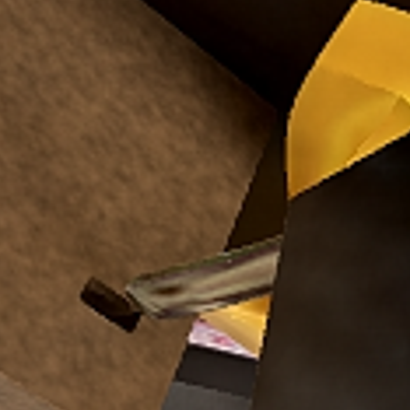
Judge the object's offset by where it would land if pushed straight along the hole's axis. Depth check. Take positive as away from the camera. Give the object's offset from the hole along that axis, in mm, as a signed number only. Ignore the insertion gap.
+2
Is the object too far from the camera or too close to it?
Too far from the camera, by 2 mm.
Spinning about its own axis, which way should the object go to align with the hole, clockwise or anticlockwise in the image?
It should go anticlockwise.
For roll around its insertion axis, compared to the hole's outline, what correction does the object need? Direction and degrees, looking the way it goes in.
Counterclockwise 12°
